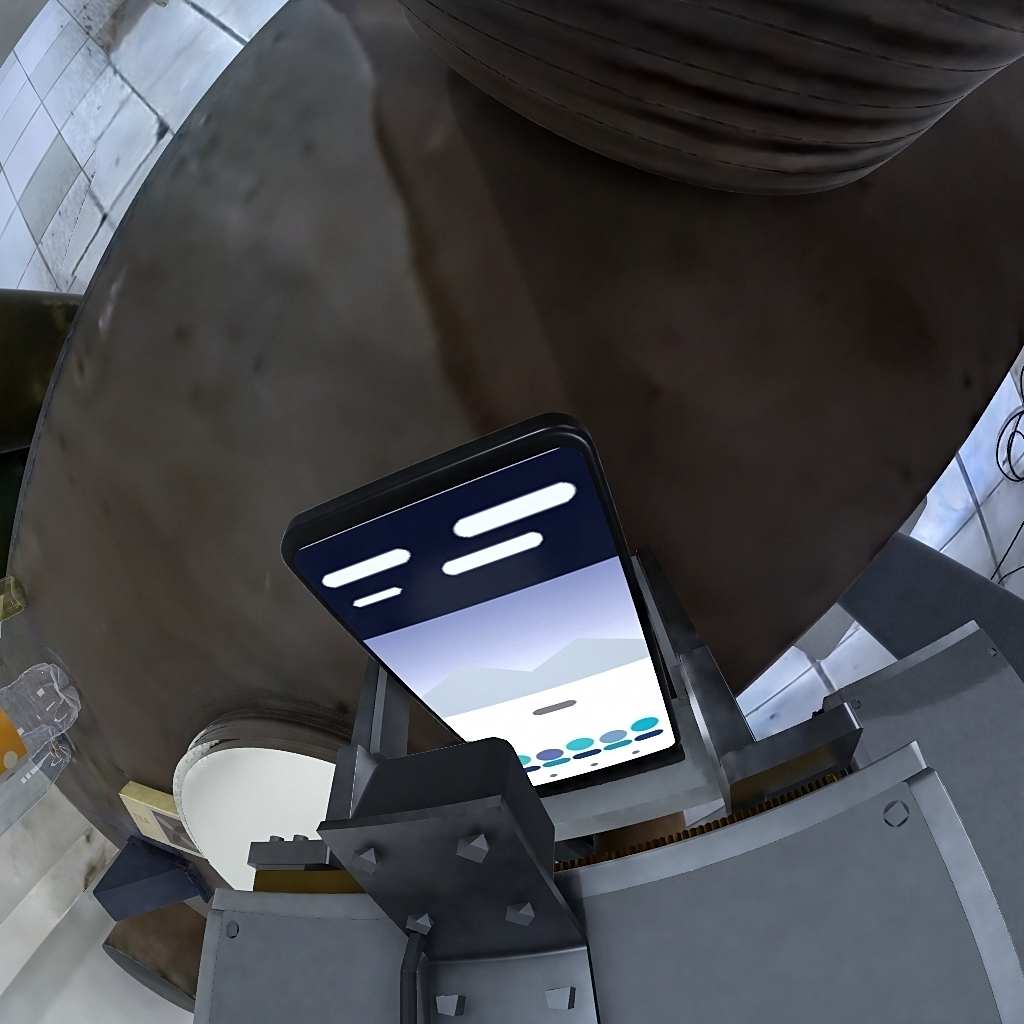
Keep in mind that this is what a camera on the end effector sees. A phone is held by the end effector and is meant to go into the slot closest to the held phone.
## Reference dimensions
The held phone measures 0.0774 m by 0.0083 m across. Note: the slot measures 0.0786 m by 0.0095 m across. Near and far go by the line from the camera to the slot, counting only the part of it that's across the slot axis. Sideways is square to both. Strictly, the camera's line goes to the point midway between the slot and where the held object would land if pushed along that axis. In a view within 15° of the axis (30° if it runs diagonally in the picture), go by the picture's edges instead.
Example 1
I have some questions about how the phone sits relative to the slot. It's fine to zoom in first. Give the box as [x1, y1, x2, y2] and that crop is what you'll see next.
[360, 310, 860, 810]
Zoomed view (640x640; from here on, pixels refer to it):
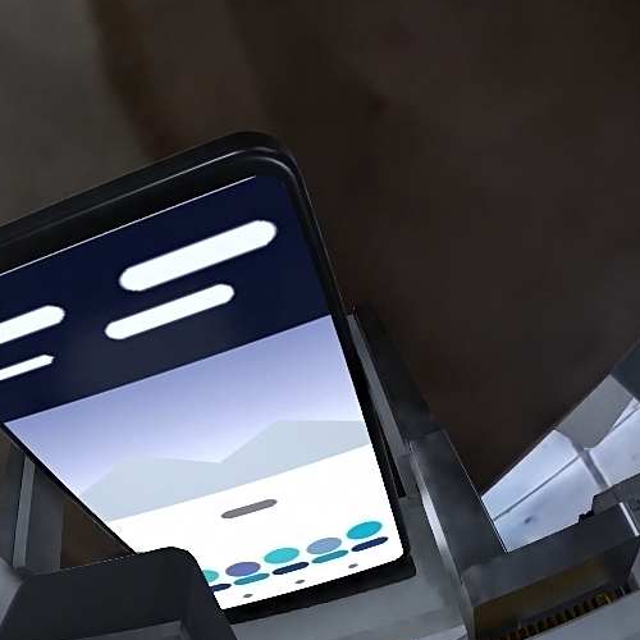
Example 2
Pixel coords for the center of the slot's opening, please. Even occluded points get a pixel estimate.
(306, 596)
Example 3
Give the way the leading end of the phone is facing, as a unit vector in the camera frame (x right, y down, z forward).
[0.36, 0.72, 0.60]
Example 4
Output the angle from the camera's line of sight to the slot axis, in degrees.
26
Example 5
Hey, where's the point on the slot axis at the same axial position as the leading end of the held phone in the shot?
(304, 593)
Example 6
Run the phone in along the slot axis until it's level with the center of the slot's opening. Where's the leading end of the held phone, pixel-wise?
(307, 585)
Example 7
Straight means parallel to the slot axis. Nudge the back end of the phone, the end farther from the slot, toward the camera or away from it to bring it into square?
Away from it
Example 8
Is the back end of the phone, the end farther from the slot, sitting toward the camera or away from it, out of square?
Toward the camera
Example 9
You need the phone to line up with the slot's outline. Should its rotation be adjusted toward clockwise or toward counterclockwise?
It should be adjusted toward clockwise.
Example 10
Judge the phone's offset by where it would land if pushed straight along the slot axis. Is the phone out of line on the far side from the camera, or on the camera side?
On the far side from the camera, 3.5 mm.
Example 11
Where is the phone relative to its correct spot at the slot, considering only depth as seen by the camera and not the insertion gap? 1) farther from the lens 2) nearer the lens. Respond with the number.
1
